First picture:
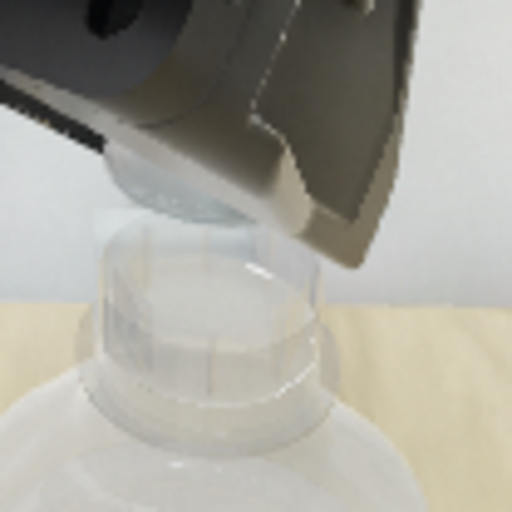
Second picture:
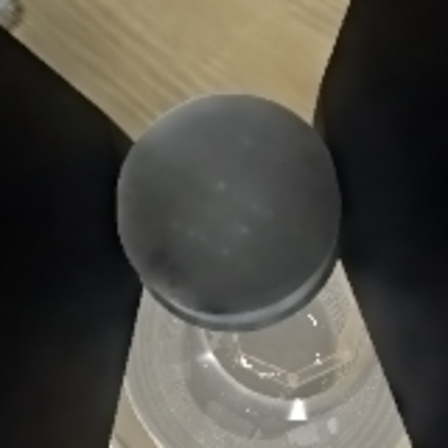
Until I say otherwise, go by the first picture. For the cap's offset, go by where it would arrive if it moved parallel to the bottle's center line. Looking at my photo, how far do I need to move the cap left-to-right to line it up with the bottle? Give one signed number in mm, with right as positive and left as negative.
-0.8 mm
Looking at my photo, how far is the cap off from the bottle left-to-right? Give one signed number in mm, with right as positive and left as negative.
+0.8 mm
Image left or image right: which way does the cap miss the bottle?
Image right
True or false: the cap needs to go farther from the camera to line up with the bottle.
False
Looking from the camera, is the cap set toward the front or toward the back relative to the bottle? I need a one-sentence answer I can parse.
It is set toward the back.
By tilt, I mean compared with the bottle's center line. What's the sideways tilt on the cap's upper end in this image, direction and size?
Left, 3°
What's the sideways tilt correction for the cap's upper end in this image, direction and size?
Right, 3°
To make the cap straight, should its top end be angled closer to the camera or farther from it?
It should be angled closer to the camera.
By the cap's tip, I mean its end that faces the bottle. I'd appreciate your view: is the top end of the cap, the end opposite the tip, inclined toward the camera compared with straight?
No
